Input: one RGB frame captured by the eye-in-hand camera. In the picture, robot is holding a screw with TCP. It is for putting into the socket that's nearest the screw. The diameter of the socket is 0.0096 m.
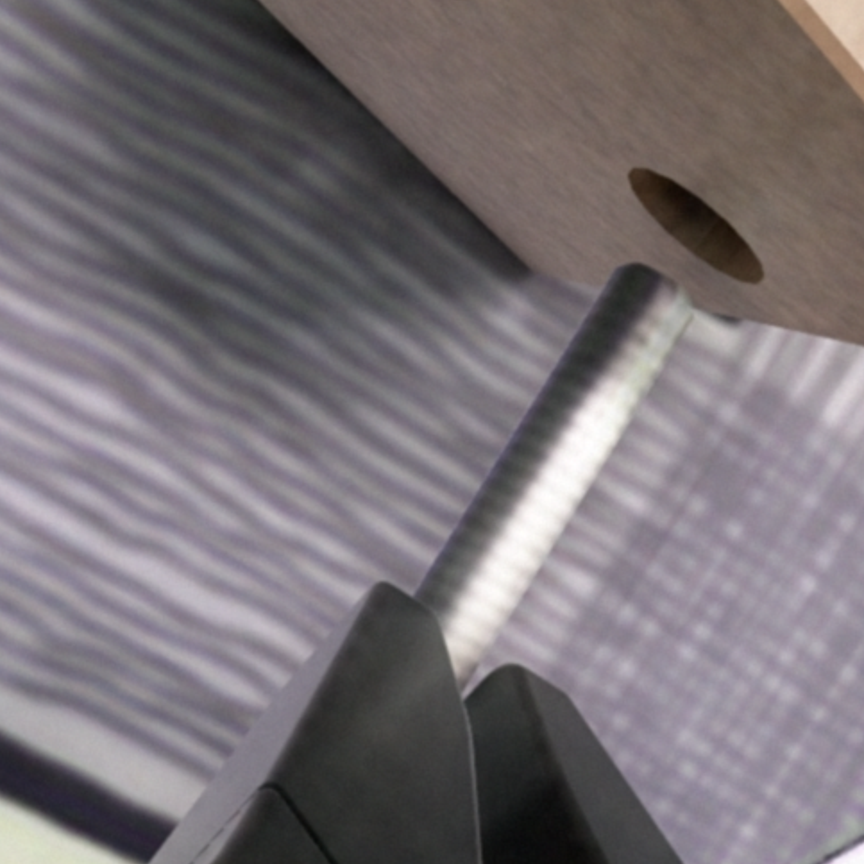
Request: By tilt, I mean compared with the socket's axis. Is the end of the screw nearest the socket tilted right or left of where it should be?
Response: left

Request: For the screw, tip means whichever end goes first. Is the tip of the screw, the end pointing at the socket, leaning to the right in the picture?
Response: No

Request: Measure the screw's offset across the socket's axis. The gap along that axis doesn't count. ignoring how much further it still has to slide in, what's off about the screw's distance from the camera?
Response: it's too far

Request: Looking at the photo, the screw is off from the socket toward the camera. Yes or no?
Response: No
